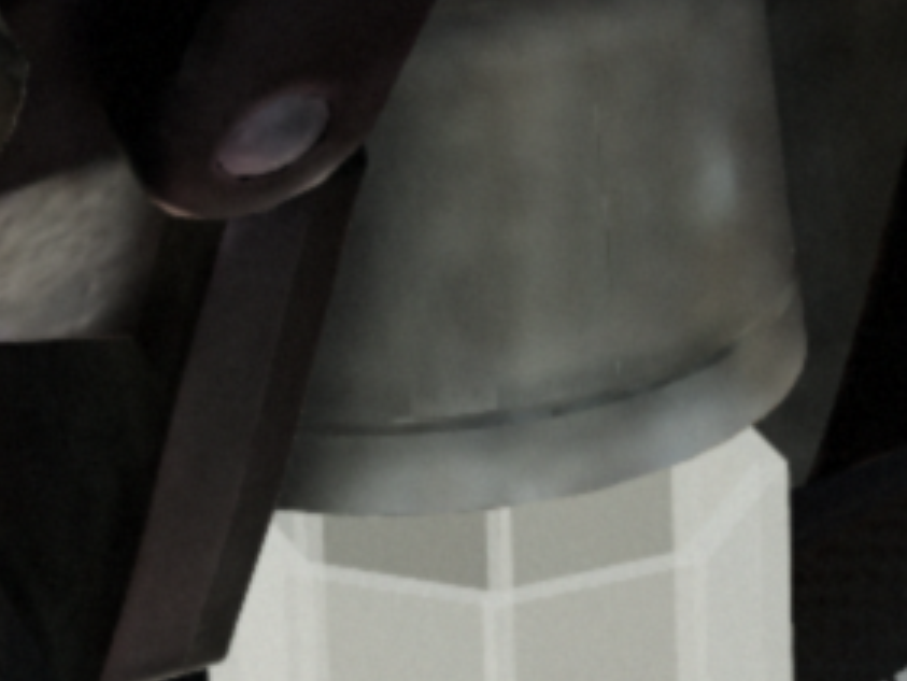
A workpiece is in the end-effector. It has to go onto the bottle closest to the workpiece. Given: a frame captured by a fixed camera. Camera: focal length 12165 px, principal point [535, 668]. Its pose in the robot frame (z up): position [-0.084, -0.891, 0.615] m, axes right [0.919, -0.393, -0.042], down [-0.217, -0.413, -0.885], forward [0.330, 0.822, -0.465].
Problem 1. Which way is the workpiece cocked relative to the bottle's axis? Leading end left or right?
Right
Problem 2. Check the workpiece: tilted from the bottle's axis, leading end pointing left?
No
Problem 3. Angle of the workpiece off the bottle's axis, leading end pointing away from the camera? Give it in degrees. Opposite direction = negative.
-3
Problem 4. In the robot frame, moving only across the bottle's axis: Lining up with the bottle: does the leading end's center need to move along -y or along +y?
-y
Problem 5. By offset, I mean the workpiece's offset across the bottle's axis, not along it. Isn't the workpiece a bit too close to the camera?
No
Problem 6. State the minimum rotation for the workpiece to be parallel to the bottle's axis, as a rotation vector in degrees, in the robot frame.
[4, 1, 0]
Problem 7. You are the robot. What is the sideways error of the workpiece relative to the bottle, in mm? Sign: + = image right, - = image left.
-2 mm
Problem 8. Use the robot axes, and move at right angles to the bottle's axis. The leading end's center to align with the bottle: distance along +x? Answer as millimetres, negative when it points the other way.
1
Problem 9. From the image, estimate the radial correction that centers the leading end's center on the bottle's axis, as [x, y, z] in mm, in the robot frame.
[1.1, -1.8, 0.0]
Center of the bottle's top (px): [496, 467]
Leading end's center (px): [455, 384]
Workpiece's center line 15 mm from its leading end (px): [423, 74]
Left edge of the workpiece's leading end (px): [104, 417]
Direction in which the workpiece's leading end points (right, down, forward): [0.09, 0.91, 0.41]
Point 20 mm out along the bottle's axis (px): [476, 62]
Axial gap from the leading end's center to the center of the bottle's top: 4 mm
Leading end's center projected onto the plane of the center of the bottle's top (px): [459, 456]
